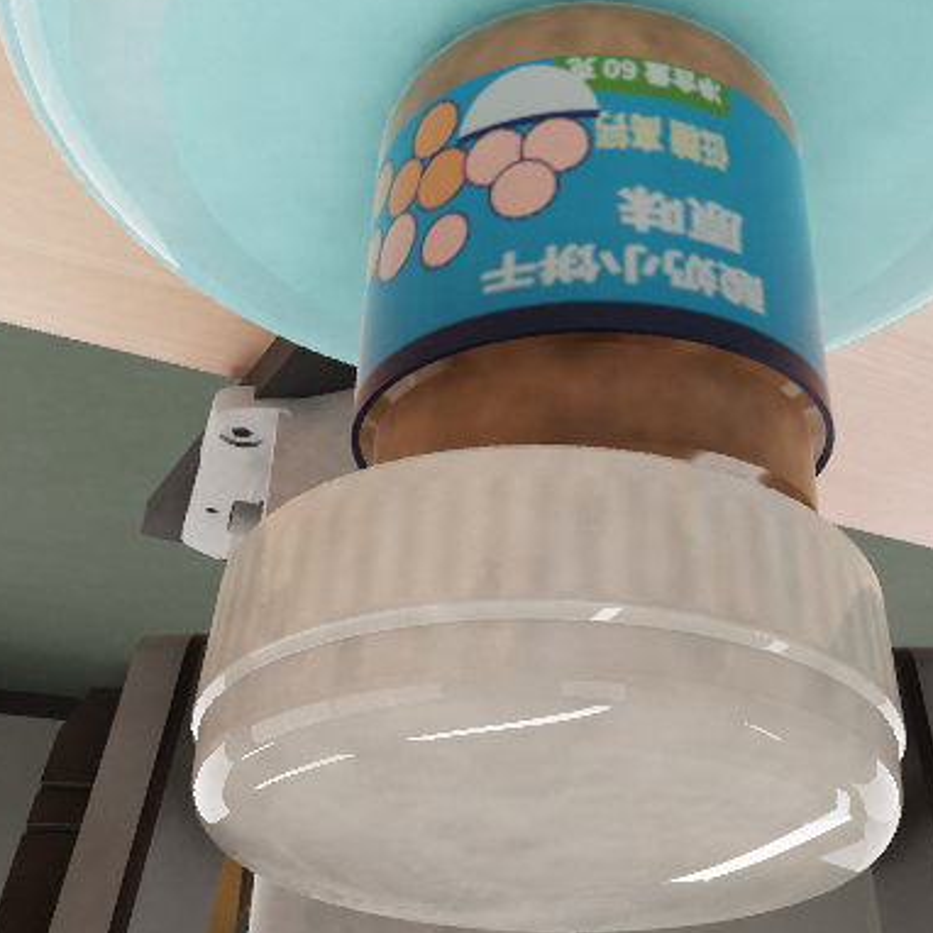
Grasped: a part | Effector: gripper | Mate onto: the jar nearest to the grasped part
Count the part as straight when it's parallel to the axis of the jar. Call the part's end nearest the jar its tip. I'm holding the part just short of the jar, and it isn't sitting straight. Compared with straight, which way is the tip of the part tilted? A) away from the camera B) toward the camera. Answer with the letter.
A

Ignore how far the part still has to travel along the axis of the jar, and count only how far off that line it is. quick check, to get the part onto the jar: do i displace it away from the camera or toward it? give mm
away from the camera, 26.0 mm

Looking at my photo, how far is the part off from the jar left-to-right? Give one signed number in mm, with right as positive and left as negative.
-5.1 mm

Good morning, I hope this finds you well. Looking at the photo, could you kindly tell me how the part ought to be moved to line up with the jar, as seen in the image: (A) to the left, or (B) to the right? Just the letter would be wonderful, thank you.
B
